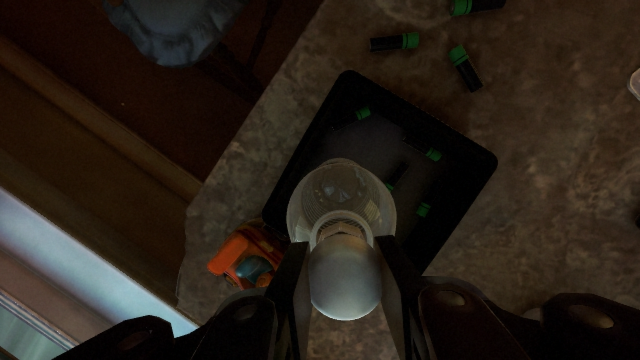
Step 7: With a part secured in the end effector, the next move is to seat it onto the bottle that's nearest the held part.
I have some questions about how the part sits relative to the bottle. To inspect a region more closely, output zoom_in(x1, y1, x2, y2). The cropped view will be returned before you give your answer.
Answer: zoom_in(290, 220, 410, 340)
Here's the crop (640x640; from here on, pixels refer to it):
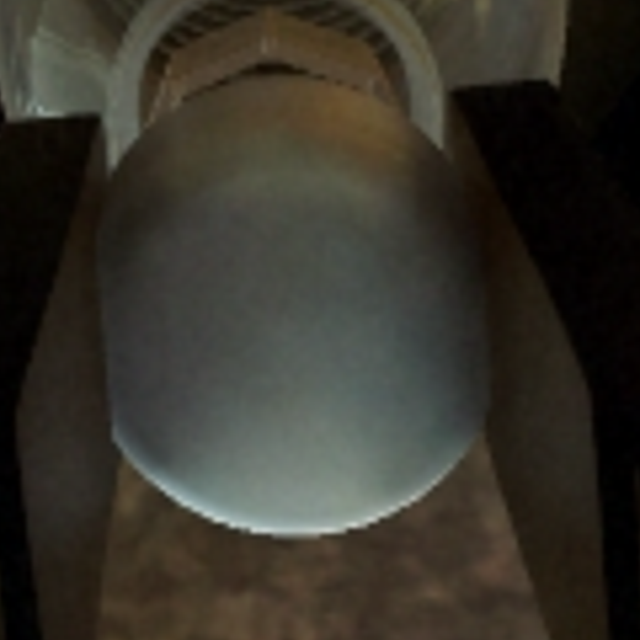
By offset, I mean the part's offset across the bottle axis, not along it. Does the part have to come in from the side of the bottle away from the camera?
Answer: Yes
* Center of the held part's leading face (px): (283, 263)
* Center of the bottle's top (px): (276, 180)
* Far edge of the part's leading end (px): (291, 447)
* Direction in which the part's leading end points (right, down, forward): [0.05, -0.11, 0.99]
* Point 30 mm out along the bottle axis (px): (286, 426)
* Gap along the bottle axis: 6.9 mm
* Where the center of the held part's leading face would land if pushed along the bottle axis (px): (281, 219)
